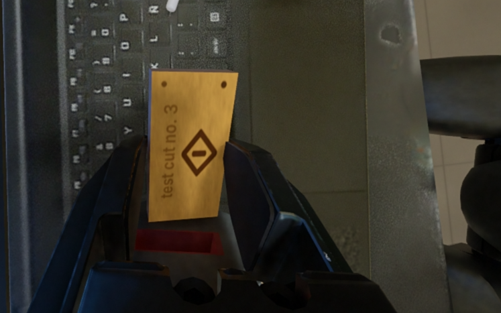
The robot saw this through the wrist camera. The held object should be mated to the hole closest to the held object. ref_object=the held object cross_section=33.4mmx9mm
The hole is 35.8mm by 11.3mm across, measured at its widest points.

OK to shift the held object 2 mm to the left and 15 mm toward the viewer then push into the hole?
Not yet. Turn the held object 11 degrees clockwise, as seen from its back end. Then make that move, and push it straight in.
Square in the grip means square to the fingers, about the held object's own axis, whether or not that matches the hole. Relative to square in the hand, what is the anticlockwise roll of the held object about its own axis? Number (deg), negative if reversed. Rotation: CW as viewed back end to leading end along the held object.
+11
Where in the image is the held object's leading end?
(181, 213)
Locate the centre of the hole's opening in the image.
(174, 240)
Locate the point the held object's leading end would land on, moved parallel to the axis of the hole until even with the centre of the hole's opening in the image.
(181, 218)
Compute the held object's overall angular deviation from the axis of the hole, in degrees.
1 degree
